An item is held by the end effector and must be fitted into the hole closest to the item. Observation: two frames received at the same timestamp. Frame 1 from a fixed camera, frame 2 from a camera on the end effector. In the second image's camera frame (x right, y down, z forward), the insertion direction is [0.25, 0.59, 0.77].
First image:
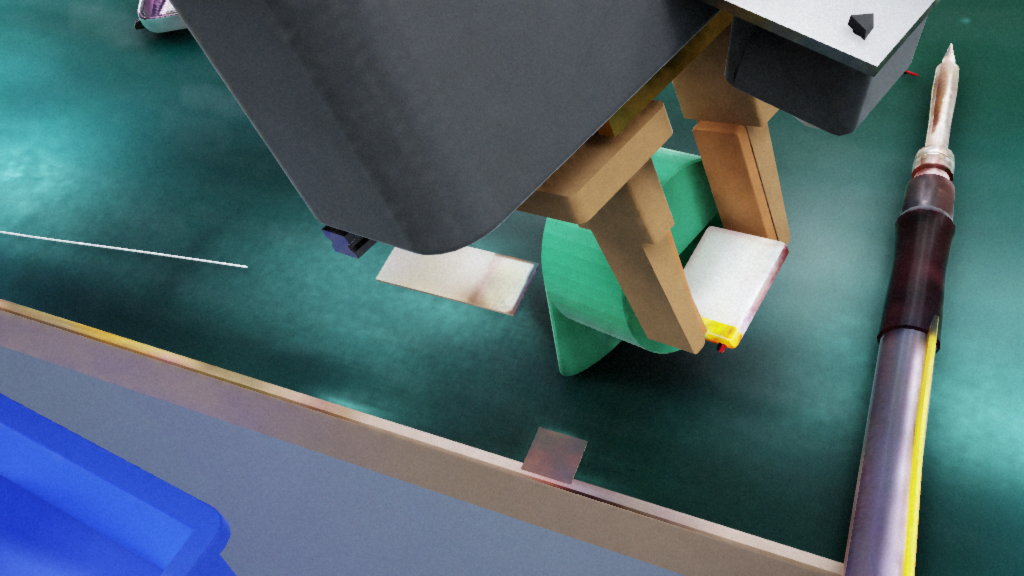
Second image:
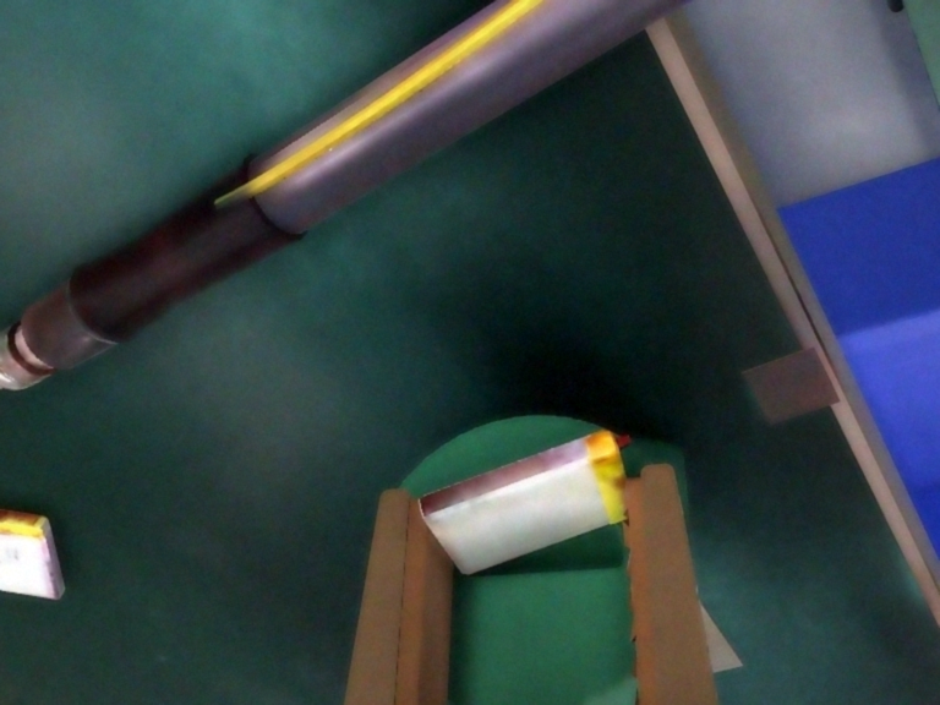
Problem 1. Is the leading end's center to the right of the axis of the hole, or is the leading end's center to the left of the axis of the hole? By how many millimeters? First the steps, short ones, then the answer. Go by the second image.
Leading end at (546, 537), hole at (521, 550)
Gap along the axis ≈ 0.5 mm
Pushed straight in, it lands at (547, 539)
Its miss has a component of 28.5 px to the right
Scale that way ≈ 6.69 px/mm
Offset = 28.5 / 6.69 = 4.3 mm
Answer: Right, 4.3 mm

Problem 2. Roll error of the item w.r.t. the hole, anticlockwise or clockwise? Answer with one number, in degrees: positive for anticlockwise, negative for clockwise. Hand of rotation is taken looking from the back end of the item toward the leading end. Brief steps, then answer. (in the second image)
Across its leading end, its midline runs from (461, 568) to (632, 506)
Matched to the hole, that would run from (458, 545) to (638, 529)
So it's rolled about 16° anticlockwise
Answer: 16

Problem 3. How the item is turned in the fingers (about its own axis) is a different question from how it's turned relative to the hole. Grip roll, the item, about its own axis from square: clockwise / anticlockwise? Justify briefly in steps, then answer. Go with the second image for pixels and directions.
Across its leading end, its midline runs from (461, 568) to (632, 506)
Square in the fingers, that would run from (459, 544) to (638, 530)
So it's rolled about 17° anticlockwise
Answer: Anticlockwise
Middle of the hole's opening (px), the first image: (690, 258)
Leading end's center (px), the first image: (683, 274)
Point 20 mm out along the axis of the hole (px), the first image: (761, 280)
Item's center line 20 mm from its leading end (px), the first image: (755, 296)
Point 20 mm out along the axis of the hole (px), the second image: (490, 485)
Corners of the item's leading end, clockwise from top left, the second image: (458, 556), (628, 495), (638, 518), (464, 580)
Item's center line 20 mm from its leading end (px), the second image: (516, 471)
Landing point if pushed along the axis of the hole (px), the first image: (681, 273)
